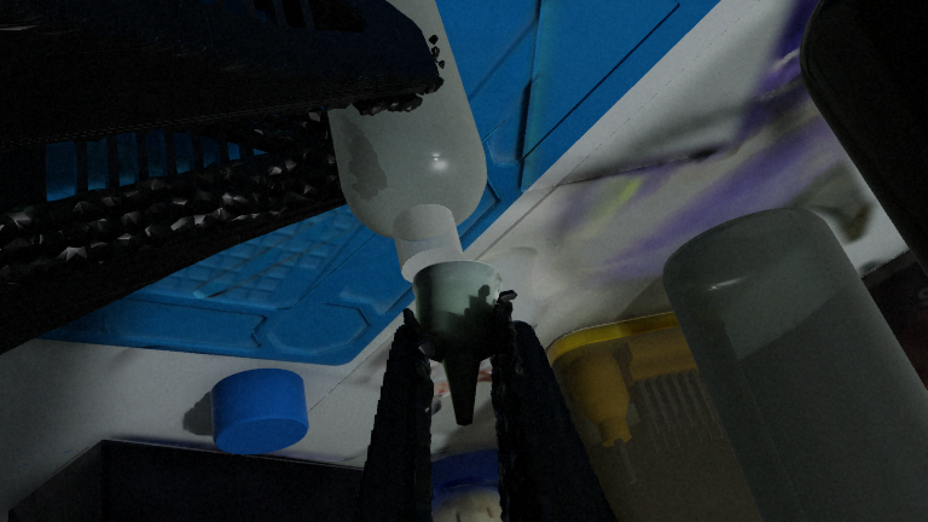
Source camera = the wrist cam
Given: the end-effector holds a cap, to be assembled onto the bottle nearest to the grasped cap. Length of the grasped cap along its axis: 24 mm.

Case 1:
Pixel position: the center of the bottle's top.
[433, 266]
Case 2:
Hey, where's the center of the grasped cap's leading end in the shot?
[457, 280]
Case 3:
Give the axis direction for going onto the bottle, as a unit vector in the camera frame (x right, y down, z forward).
[-0.22, -0.82, 0.53]
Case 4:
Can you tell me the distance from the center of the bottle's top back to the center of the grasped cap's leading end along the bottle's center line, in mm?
3.9 mm
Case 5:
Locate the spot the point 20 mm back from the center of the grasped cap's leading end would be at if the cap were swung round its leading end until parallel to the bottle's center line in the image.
[486, 390]
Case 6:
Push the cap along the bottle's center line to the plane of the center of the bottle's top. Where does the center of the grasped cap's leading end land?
[452, 261]
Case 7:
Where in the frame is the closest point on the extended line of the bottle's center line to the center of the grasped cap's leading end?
[438, 286]
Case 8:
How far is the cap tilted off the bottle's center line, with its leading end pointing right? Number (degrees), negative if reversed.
10
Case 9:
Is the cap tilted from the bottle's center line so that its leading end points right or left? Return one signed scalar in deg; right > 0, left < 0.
10
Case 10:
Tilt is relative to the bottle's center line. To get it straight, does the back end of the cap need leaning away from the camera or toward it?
Toward the camera
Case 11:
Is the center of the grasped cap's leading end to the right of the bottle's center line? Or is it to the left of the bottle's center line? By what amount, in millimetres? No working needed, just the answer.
right, 3.3 mm
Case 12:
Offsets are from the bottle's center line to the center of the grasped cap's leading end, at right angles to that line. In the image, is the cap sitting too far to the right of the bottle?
Yes
